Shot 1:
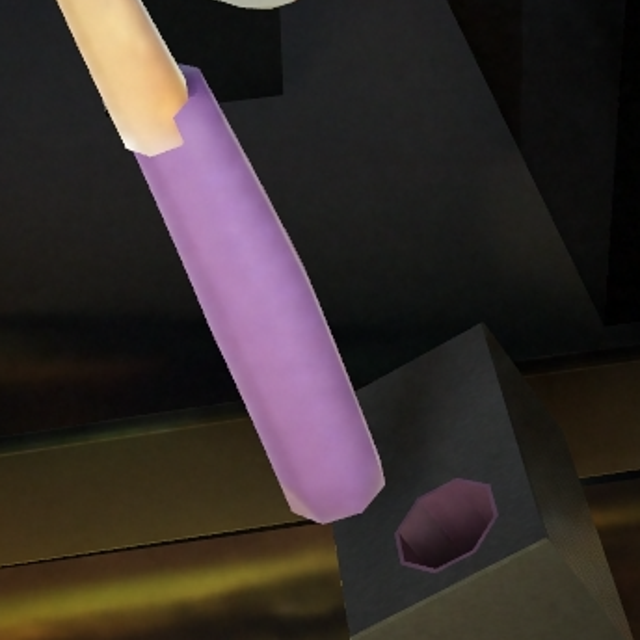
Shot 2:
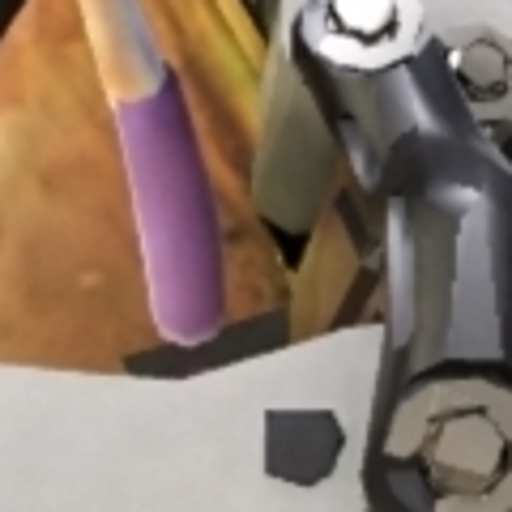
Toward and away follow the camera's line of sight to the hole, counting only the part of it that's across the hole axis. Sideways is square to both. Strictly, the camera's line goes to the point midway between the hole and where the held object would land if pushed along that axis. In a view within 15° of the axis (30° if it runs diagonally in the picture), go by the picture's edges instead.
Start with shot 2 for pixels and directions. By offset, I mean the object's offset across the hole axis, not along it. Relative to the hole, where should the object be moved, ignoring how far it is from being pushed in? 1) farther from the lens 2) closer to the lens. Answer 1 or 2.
2

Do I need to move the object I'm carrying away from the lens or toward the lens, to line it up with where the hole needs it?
I need to move it toward the lens.

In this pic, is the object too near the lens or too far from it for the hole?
Too far

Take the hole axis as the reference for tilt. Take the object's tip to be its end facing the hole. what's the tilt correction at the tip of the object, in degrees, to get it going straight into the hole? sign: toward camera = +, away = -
+15.5°

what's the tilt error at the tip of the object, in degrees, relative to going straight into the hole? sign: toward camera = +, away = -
-15.5°
